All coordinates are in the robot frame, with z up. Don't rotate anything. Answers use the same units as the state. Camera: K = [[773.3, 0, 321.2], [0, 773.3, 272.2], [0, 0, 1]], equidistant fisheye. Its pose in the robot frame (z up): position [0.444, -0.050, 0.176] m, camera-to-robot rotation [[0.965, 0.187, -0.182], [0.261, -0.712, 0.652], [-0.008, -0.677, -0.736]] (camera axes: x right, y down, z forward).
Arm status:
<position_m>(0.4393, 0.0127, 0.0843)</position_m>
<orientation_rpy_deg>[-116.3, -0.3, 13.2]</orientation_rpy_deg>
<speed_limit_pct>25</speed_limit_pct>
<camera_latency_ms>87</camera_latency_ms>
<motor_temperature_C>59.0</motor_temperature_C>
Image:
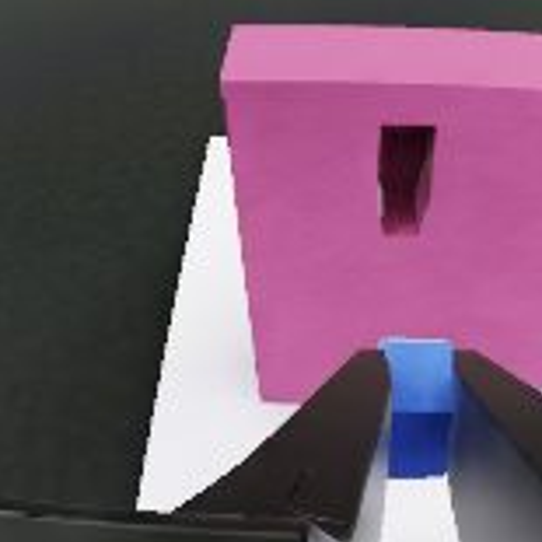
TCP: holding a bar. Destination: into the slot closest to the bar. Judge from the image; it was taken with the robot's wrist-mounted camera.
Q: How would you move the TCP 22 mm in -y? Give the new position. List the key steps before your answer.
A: Now at (0.4393, 0.0127, 0.0843)
Move by (0.0000, -0.0220, 0.0000)
x: 0.4393 + 0.0000 = 0.4393
y: 0.0127 - 0.0220 = -0.0093
z: 0.0843 + 0.0000 = 0.0843
So: (0.4393, -0.0093, 0.0843)
